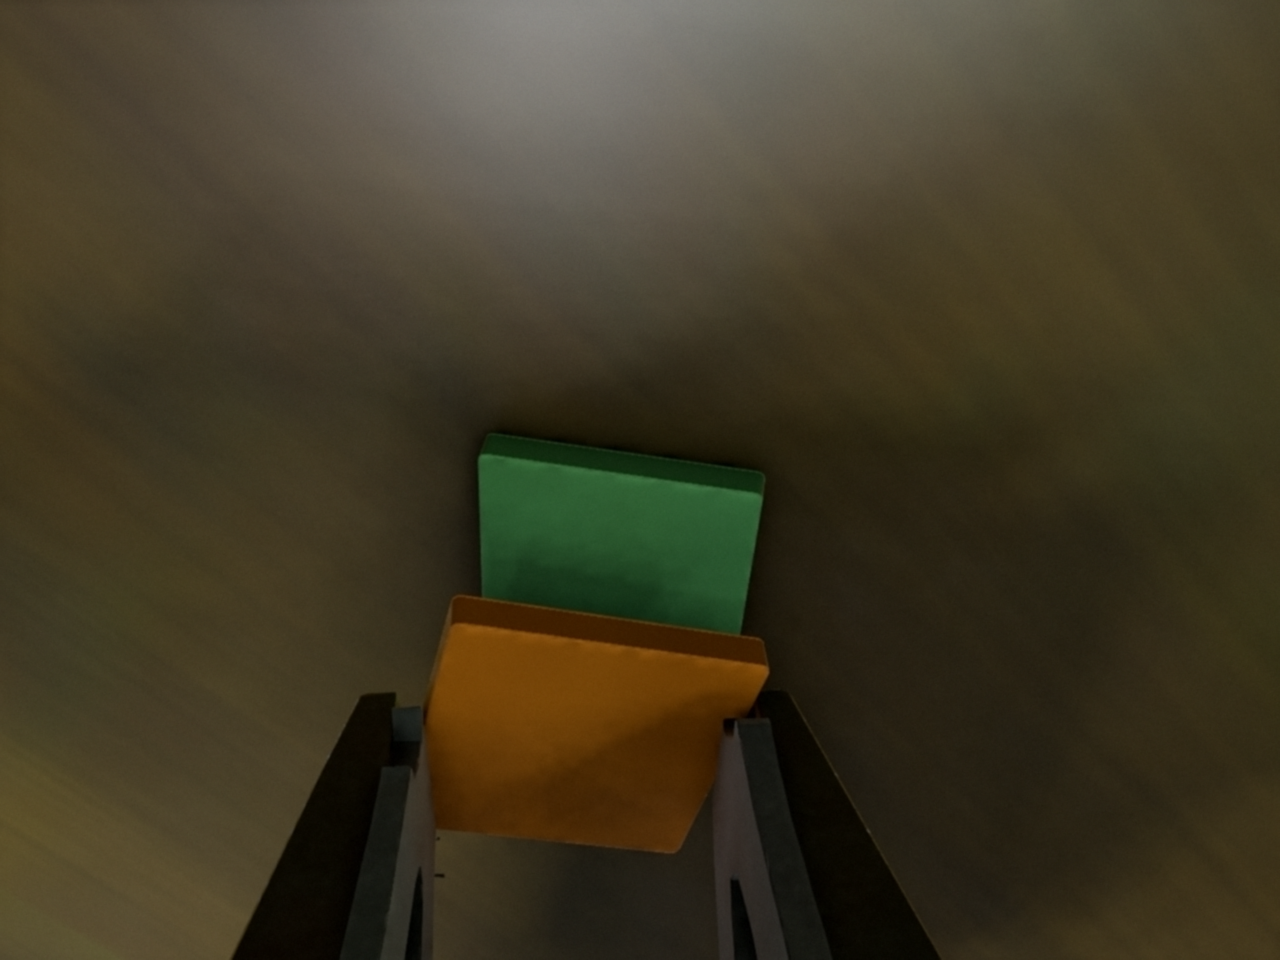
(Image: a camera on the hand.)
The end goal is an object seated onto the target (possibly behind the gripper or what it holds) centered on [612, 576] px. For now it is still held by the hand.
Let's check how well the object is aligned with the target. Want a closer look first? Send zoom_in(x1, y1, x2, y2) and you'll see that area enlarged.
zoom_in(210, 270, 900, 960)
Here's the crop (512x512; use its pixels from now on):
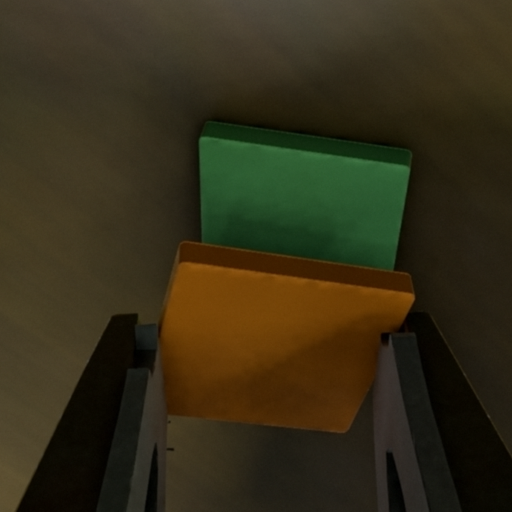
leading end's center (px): (270, 333)
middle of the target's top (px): (298, 227)
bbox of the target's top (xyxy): [197, 136, 411, 307]
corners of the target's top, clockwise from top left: (197, 136), (411, 167), (387, 307), (202, 278)
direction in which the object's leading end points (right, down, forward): [-0.08, -0.64, 0.76]
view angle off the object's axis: 50°
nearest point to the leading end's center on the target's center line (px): (273, 334)
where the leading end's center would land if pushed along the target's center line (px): (295, 225)

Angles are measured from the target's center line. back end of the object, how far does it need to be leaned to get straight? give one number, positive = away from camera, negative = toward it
+4°

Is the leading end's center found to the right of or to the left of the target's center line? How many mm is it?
0 mm

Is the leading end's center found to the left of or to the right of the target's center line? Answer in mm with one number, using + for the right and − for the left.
0

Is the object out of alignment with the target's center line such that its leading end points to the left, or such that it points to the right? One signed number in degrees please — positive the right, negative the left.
-12

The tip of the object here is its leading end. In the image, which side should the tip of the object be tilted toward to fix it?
Right

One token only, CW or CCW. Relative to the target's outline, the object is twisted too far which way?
CW

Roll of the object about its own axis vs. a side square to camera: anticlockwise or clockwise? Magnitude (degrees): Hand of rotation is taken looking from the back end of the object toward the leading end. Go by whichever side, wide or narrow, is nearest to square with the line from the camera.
16° clockwise

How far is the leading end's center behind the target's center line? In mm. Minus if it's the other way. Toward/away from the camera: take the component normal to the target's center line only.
0

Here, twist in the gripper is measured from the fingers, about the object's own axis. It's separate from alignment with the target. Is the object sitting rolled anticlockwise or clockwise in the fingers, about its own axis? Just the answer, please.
clockwise
